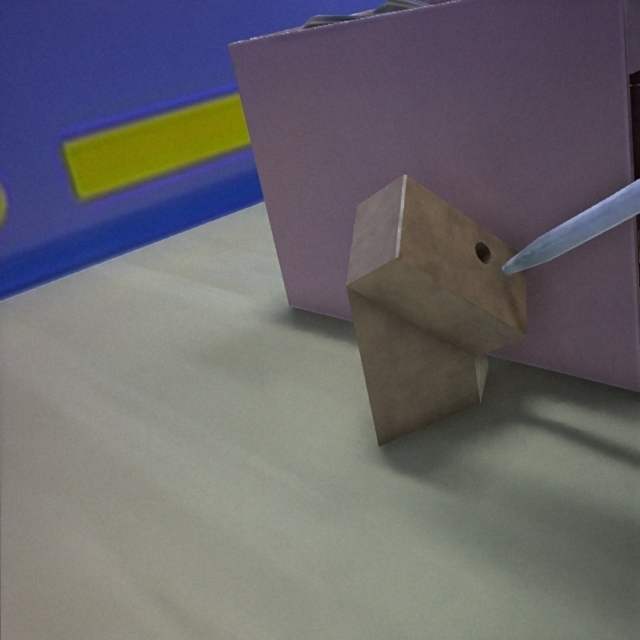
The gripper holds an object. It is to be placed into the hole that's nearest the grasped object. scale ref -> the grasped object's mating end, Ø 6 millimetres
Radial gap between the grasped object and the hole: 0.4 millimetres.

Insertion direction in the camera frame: [-0.62, 0.33, 0.72]
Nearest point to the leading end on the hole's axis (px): (491, 249)
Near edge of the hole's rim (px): (477, 256)
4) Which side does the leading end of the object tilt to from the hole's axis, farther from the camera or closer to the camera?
Farther
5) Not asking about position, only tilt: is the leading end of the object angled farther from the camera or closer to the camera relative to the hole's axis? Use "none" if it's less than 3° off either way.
Farther
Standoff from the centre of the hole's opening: 2.9 mm
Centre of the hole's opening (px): (483, 253)
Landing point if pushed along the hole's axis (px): (498, 273)
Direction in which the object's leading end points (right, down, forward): [-0.43, 0.31, 0.85]
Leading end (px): (506, 269)
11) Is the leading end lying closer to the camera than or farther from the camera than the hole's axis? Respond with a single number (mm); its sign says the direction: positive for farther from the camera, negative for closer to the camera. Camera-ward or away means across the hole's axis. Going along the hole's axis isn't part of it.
2.1
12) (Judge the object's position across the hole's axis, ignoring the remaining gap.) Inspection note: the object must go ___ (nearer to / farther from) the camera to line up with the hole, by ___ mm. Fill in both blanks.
Nearer to, 2.1 mm
